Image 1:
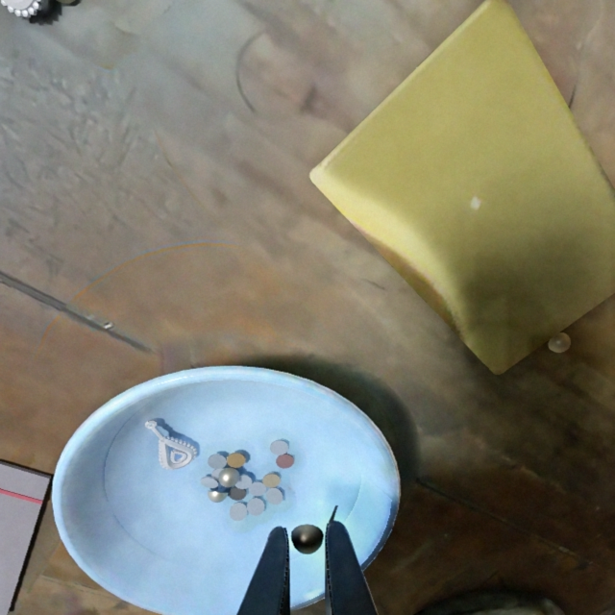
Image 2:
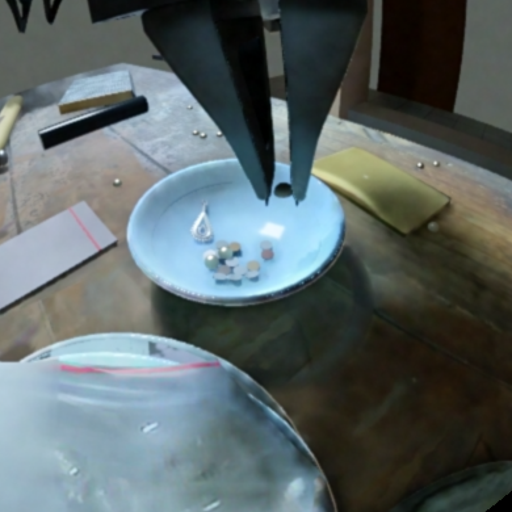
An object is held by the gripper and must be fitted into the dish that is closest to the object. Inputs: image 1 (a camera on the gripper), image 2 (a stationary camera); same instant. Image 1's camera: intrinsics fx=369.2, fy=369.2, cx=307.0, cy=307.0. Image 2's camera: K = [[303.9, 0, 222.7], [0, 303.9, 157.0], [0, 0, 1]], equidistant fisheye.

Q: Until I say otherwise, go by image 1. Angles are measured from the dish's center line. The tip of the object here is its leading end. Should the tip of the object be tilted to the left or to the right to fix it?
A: The tip should be tilted to the left.
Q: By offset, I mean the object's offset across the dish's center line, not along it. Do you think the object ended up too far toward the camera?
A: Yes
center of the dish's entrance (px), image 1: (234, 517)
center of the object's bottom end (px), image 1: (307, 535)
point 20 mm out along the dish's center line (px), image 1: (225, 600)
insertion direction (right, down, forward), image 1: [-0.08, -0.37, 0.93]
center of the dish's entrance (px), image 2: (236, 210)
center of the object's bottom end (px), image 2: (283, 192)
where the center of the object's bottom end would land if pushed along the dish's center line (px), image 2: (282, 210)
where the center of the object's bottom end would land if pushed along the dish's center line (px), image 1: (304, 502)
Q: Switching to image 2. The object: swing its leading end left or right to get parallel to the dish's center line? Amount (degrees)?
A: left, 6°
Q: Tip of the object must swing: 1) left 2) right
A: 1
